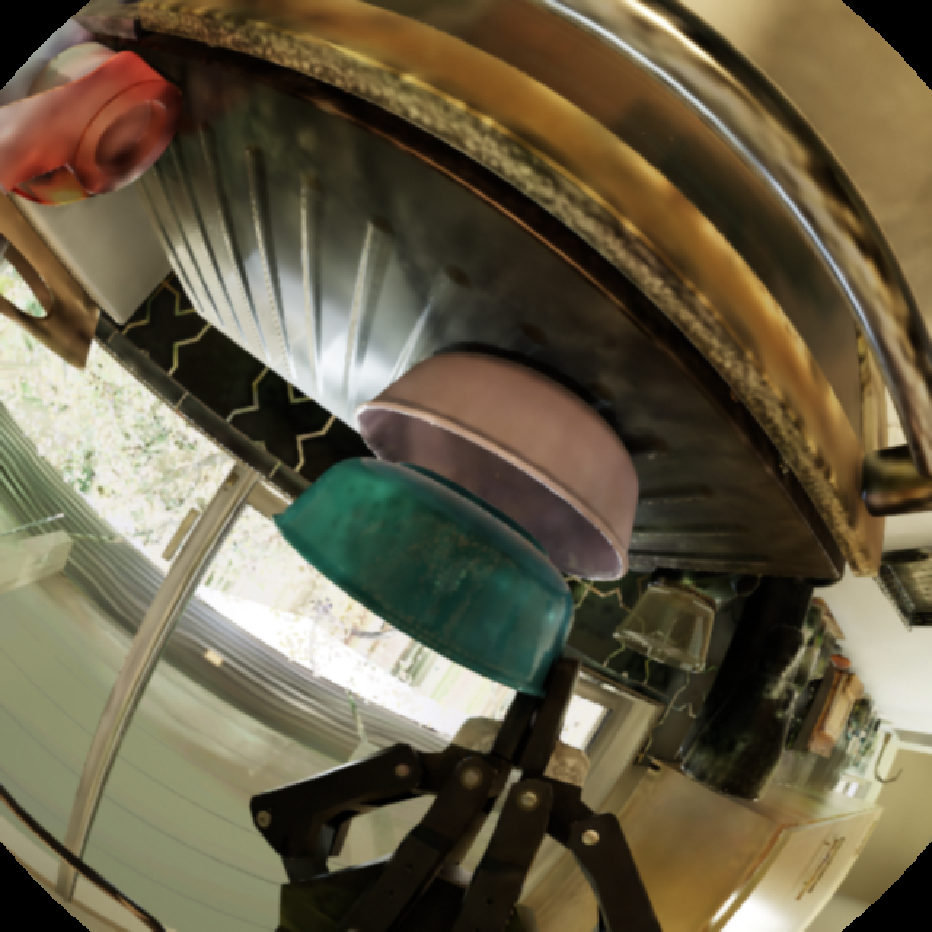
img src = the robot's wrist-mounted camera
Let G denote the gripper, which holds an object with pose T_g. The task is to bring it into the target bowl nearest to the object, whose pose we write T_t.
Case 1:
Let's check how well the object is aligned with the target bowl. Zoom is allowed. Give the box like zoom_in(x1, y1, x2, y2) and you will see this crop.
zoom_in(290, 320, 740, 770)
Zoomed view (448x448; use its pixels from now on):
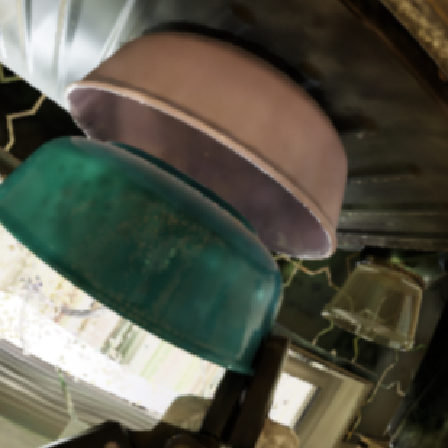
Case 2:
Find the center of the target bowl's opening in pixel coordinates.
(191, 183)
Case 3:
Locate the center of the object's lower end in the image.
(180, 193)
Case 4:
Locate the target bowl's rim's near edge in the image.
(218, 139)
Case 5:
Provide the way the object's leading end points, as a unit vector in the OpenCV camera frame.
[0.53, -0.81, 0.27]
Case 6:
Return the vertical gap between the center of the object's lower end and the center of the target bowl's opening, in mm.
5.6
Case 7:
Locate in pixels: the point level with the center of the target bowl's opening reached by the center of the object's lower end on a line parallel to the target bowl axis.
(187, 180)
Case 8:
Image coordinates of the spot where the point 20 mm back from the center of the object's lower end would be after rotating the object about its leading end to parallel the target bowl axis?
(152, 238)
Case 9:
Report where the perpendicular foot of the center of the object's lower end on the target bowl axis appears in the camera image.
(183, 195)
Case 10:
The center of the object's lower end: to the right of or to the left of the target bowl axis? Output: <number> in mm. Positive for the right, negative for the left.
-1.7
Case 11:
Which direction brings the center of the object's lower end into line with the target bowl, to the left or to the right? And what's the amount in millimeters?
1.7 mm right
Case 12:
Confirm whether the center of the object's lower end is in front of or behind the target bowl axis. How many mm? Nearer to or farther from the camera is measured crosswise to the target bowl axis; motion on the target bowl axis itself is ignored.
Unclear from this view: probably between 8.0 mm in front and 3.0 mm behind. A closer look or another angle would help.
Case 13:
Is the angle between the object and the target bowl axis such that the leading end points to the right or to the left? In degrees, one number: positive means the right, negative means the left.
+1
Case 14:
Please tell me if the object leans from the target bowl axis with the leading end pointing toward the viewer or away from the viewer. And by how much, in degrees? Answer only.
1° toward
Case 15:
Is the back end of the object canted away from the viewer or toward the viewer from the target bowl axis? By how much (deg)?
1° away
